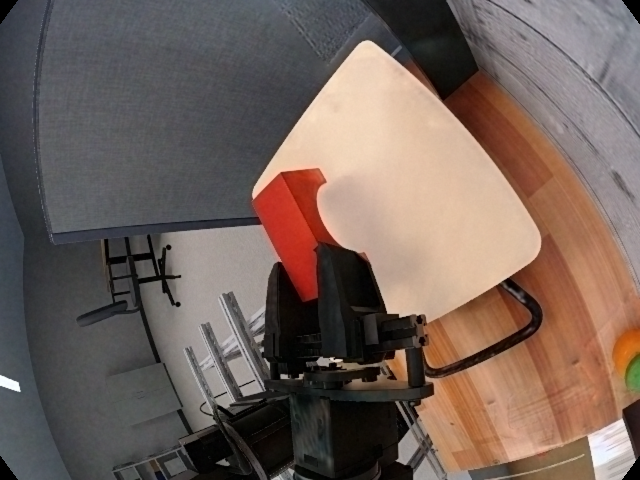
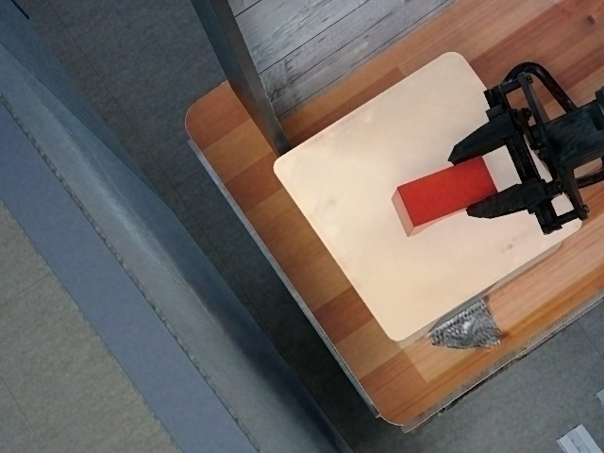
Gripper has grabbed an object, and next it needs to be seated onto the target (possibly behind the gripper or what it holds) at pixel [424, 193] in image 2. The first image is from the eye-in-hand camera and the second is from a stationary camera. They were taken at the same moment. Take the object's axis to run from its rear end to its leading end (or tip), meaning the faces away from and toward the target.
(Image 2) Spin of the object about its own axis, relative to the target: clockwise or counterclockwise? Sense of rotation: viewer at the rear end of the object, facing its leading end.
clockwise
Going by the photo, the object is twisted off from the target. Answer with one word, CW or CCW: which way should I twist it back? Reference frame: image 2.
CCW
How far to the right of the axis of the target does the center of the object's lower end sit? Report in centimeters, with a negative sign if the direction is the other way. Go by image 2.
+1.0
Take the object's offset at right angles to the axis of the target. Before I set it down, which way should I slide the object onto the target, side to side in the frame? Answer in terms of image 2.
Left
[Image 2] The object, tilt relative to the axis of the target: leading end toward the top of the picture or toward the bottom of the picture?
down
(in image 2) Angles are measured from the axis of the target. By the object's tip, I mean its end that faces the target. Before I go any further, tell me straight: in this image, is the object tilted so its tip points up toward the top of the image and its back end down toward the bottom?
No
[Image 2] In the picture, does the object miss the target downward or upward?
It misses downward in the picture.
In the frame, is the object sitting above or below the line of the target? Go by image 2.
Below
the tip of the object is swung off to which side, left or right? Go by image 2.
left
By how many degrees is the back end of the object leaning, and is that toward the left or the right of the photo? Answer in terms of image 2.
10°, toward the right.
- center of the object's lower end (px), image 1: x=328, y=226
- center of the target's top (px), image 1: x=351, y=207
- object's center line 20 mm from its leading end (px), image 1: x=305, y=236
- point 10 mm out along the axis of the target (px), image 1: x=340, y=207
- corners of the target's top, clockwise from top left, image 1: x=365, y=35, x=554, y=256, x=331, y=364, x=247, y=189
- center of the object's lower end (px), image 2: x=440, y=202
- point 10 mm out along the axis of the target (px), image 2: x=424, y=190
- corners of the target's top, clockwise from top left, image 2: x=268, y=163, x=459, y=42, x=587, y=224, x=388, y=351
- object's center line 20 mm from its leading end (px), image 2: x=445, y=194
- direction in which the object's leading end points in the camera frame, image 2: [-0.08, 0.24, 0.97]
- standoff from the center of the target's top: 1.1 cm
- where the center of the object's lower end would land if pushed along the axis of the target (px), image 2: x=439, y=206
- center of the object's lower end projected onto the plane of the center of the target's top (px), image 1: x=340, y=225
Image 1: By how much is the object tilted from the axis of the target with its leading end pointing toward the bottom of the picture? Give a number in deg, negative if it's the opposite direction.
-10
